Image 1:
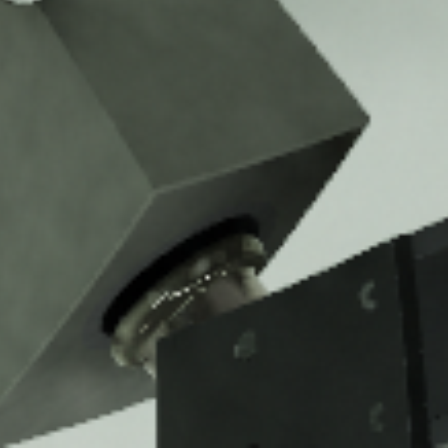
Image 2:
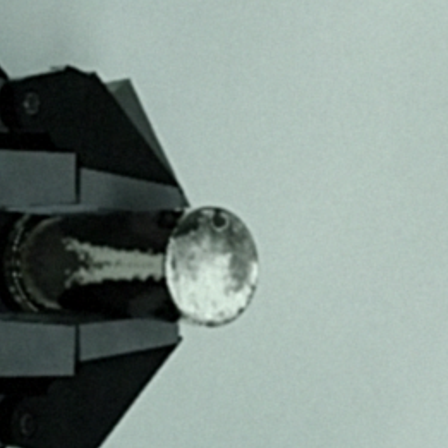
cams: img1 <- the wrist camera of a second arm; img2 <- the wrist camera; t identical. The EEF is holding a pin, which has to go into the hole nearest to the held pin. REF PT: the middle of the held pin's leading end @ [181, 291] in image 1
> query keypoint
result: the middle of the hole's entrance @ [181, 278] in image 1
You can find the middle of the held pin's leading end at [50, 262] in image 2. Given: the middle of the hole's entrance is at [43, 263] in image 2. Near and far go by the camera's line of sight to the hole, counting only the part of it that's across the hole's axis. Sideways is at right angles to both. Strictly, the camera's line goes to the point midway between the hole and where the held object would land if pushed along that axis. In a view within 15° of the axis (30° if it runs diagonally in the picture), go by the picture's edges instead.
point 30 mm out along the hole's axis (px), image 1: [268, 438]
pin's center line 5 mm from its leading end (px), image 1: [197, 316]
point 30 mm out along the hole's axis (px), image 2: [111, 274]
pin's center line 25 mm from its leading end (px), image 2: [100, 264]
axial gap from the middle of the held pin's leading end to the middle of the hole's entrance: 1.6 mm
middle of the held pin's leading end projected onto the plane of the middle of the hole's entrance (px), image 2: [47, 261]
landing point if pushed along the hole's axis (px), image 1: [176, 283]
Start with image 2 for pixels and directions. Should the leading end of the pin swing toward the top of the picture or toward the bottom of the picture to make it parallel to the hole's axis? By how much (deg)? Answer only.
up, 3 degrees
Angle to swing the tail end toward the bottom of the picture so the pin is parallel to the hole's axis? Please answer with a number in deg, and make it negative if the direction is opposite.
3
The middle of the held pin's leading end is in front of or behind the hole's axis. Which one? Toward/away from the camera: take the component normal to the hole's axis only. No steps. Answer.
behind
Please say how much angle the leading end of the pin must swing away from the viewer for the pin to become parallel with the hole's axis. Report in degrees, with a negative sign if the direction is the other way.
-4
